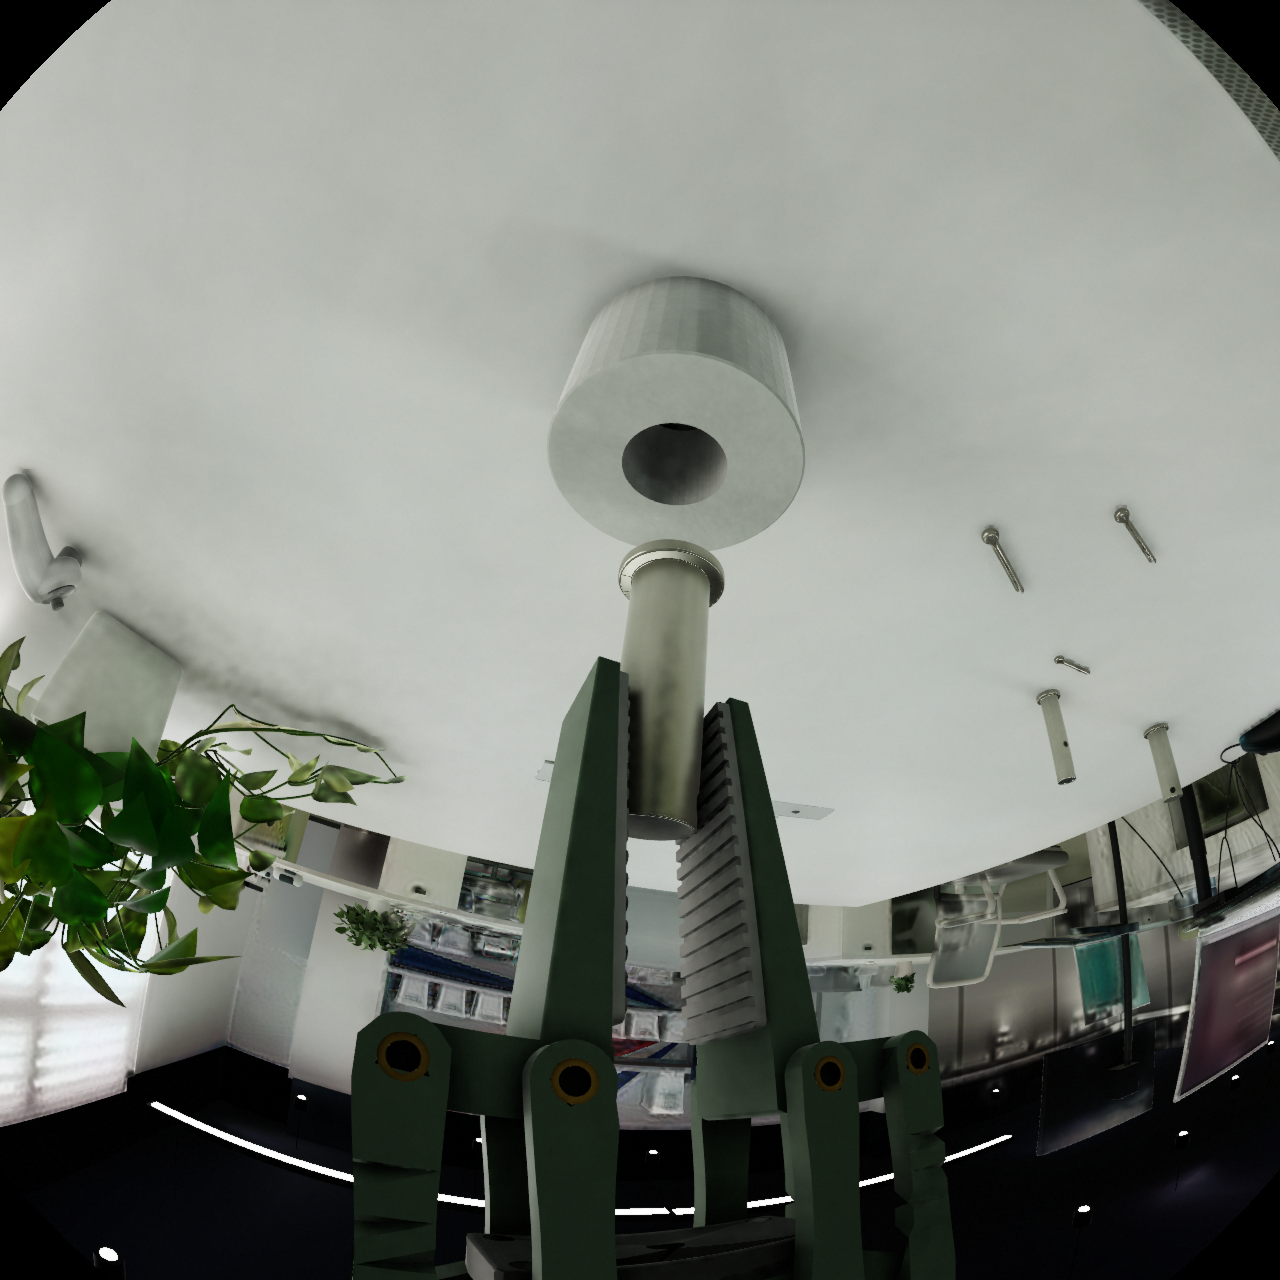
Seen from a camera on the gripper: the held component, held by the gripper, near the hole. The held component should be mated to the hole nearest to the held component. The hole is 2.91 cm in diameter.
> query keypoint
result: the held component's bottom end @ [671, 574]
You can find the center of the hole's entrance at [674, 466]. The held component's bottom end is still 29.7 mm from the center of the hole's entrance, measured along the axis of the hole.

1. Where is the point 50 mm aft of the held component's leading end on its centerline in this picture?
[654, 759]
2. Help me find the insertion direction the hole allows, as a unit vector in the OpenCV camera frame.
[0.11, -0.82, 0.56]
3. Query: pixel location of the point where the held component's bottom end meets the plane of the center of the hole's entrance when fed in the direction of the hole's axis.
[679, 497]
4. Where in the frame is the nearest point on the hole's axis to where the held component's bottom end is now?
[666, 543]
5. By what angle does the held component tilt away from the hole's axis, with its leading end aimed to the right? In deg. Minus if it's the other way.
0
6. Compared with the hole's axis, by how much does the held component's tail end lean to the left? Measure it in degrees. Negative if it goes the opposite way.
0
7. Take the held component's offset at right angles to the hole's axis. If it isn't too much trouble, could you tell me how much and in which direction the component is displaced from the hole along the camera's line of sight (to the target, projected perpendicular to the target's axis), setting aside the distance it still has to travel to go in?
11.3 mm away from the camera
